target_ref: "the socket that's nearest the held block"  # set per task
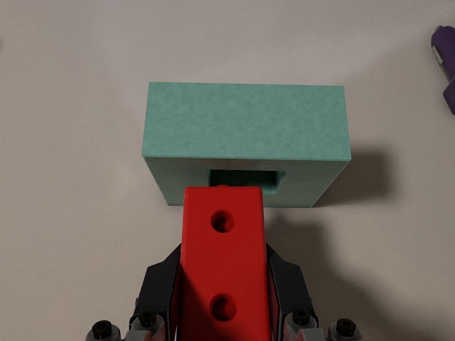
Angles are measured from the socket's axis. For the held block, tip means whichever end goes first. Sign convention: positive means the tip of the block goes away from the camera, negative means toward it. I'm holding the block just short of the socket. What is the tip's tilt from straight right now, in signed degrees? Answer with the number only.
10.8
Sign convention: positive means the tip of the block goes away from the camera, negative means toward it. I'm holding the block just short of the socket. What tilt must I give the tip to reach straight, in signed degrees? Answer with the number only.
-10.8
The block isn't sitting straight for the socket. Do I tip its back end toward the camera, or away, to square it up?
Away
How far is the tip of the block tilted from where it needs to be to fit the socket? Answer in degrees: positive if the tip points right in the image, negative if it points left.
-1.7°
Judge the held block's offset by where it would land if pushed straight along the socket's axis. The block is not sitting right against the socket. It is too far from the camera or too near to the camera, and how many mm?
Too near to the camera, by 3.4 mm.
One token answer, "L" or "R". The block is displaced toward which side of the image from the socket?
L
